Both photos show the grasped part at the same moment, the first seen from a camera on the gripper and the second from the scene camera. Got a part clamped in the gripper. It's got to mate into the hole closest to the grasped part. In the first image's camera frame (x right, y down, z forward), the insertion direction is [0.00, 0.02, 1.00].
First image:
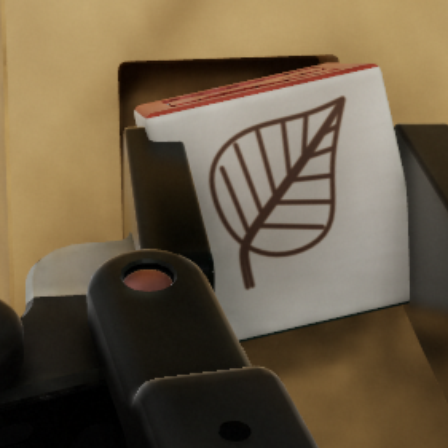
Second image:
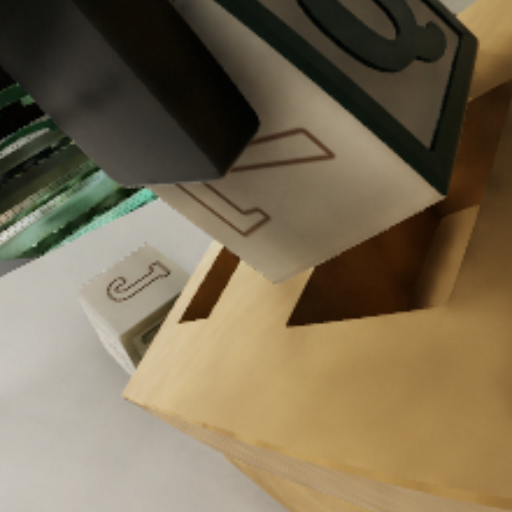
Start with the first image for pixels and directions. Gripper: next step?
Turn the part 11° clockwise, as seen from its tail end. Move the part 0.0029 m left and 0.0019 m toward the top of the picture. Then slide it straight in.
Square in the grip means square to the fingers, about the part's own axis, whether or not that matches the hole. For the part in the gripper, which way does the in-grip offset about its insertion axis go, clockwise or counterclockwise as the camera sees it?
counterclockwise
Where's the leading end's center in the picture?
(255, 184)
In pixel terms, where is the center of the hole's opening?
(231, 168)
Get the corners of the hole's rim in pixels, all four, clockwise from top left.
(116, 61), (338, 54), (347, 276), (124, 283)
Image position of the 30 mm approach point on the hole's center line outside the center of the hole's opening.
(254, 187)
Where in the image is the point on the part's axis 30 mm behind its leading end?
(288, 207)
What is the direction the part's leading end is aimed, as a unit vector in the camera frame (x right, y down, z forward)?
[-0.03, 0.01, 1.00]
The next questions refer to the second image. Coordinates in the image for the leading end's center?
(383, 163)
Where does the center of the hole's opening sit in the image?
(397, 209)
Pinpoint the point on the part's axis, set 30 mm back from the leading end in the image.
(197, 7)
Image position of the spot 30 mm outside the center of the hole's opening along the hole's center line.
(211, 62)
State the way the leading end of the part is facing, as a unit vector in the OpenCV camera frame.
[0.77, 0.60, 0.23]
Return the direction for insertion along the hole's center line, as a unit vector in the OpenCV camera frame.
[0.78, 0.58, 0.24]
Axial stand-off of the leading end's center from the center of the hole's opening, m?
0.0054 m
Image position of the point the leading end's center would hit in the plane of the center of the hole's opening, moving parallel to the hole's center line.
(413, 188)
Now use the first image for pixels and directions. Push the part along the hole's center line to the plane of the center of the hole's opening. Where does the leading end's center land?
(251, 181)
